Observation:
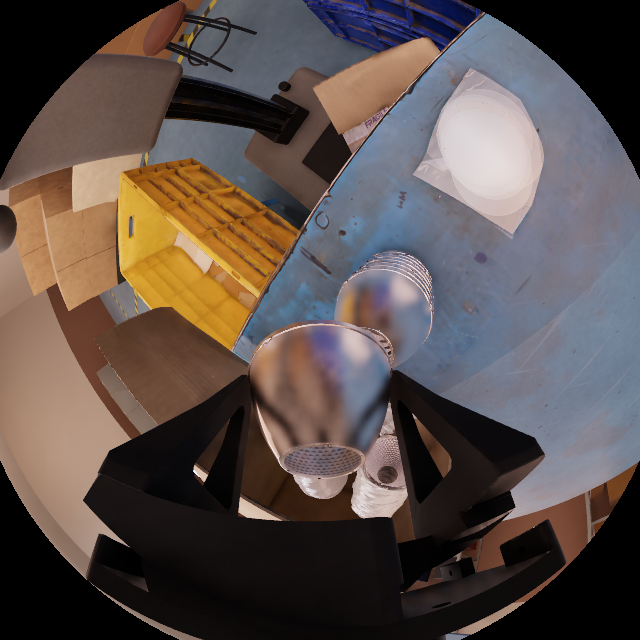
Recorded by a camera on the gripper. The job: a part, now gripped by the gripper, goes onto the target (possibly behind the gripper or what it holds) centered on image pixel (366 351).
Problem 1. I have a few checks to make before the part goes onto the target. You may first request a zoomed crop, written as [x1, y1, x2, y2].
[190, 300, 470, 580]
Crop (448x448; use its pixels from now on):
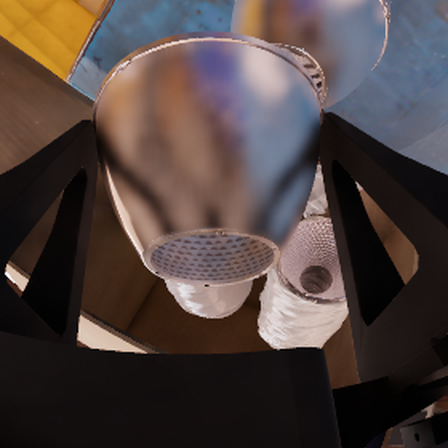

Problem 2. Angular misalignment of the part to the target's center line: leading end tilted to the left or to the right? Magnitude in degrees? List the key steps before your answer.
Leading end at (208, 130)
30 mm back along its center line: (210, 211)
If it were straight, that would be at (159, 202)
The difference has a component of 48.6 px to the right
At about 3.88 px/mm, that's 48.6 / 3.88 = 12.5 mm
Its tail end leans asin(12.5 / 30) = 25° that way, so its leading end points to the left
=> 25 deg left

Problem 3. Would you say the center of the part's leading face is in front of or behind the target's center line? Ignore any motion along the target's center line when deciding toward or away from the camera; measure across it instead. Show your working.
Leading end at (208, 130), target at (281, 82)
Gap along the axis ≈ 28.4 mm
Pushed straight on, it lands at (241, 78)
Its miss has a component of 16.1 px away from the viewer
Scale that way ≈ 2.15 px/mm
Offset = 16.1 / 2.15 = 7.5 mm
=> behind

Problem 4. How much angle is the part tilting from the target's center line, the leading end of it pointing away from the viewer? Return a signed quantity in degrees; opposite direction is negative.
10

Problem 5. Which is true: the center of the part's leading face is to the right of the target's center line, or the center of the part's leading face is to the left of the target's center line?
left
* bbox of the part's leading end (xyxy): [93, 30, 321, 196]
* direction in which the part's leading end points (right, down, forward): [-0.02, -0.51, 0.86]
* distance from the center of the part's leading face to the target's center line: 15.3 mm
